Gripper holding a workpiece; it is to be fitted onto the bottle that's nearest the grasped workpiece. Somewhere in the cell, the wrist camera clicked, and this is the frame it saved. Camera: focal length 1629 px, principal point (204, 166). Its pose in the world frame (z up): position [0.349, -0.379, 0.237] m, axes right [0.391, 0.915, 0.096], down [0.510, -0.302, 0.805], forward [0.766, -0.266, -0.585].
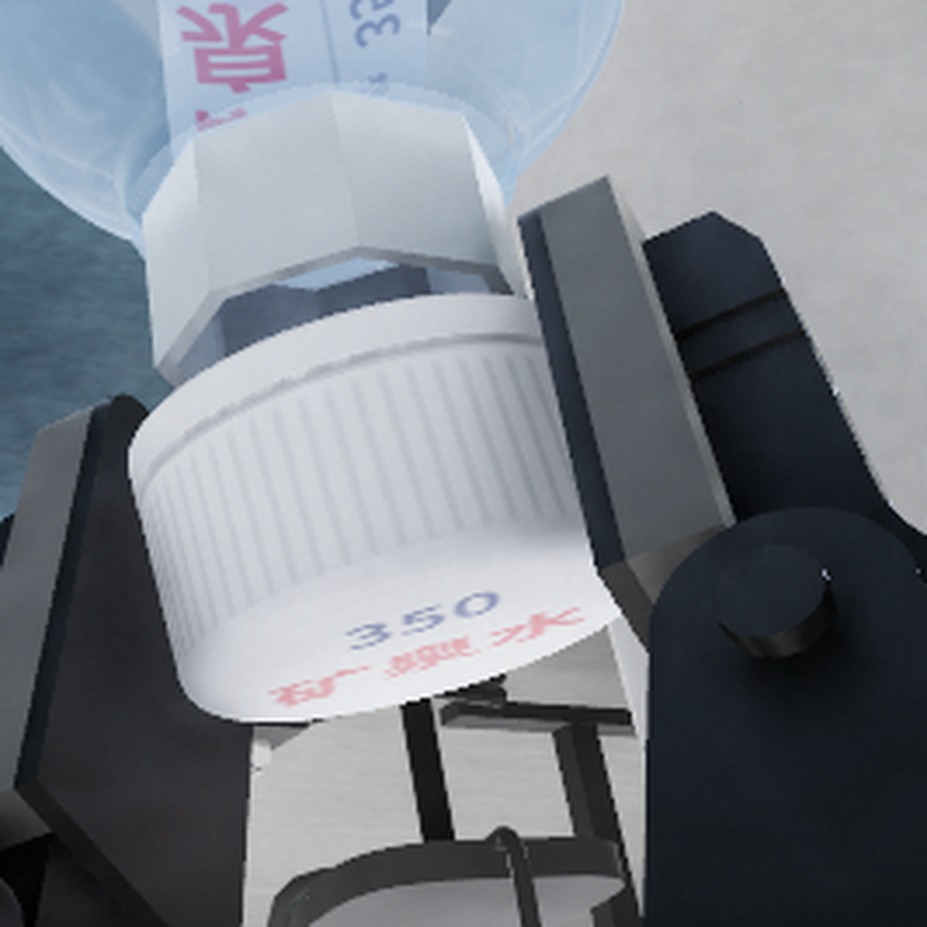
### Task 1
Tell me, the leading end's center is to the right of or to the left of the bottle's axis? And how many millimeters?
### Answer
0.0 mm
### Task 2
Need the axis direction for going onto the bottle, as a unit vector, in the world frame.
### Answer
[0.00, 0.00, -1.00]
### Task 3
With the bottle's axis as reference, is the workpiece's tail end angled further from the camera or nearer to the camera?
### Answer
further
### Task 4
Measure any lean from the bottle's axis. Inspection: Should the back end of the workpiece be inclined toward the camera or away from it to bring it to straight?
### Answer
The back end should be inclined 5° toward the camera.
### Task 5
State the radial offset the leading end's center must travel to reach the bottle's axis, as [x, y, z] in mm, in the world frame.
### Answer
[0.2, 0.0, 0.0]
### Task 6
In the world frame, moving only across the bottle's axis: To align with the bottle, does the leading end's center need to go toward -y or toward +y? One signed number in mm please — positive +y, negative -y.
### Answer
0.0
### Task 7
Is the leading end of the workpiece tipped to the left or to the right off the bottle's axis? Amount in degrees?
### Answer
left, 7 deg
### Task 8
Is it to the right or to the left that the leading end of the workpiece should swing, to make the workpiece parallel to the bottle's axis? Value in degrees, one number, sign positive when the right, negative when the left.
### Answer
7
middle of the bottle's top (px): (347, 350)
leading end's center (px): (356, 409)
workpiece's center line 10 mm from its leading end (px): (397, 543)
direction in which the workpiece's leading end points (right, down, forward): [-0.23, -0.82, 0.52]
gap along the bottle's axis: 4.9 mm
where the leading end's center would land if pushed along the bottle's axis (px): (346, 349)
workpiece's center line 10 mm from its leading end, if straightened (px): (378, 543)
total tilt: 9 deg
